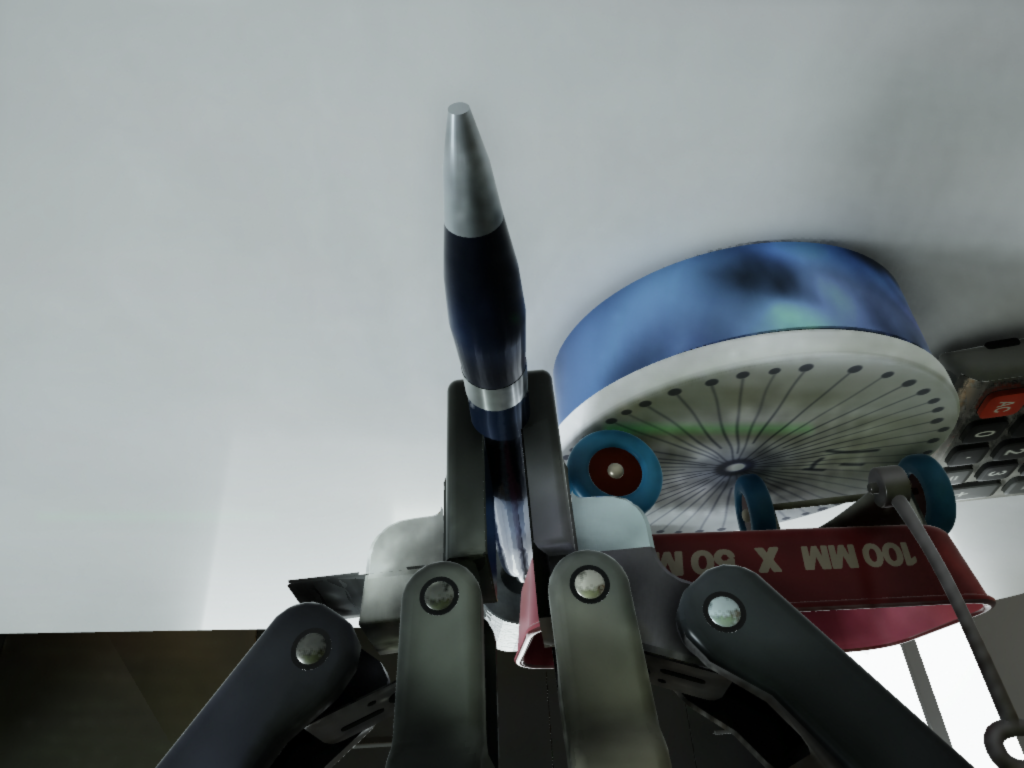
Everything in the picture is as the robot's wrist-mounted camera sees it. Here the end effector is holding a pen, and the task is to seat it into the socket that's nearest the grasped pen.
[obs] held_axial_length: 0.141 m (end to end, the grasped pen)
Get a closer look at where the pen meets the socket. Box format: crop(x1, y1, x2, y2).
crop(480, 530, 620, 670)
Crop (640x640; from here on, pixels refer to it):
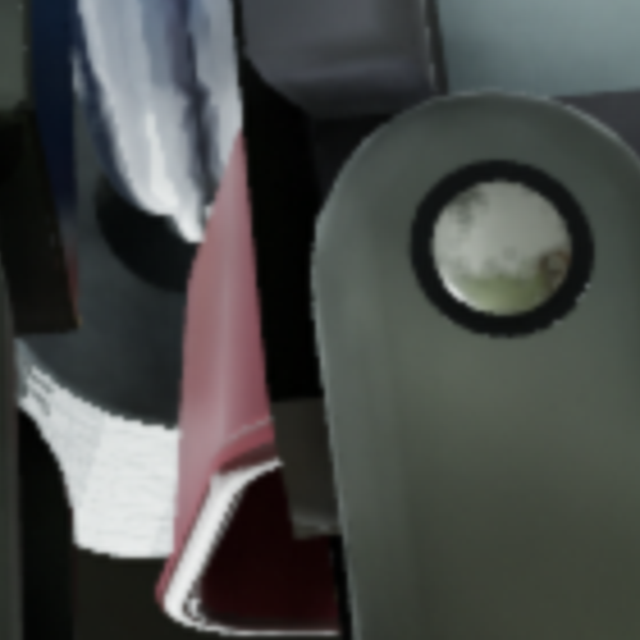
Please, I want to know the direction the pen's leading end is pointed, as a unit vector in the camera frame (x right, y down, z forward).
[0.06, 0.59, 0.80]
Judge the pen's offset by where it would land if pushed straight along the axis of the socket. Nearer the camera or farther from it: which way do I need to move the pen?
Farther from it.
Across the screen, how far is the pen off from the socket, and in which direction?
1 mm to the right
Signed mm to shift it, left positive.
1 mm
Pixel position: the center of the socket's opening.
[187, 195]
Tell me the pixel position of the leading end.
[197, 214]
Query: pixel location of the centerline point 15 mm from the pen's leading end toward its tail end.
[184, 118]
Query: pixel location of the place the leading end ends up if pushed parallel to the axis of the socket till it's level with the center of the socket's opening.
[187, 244]
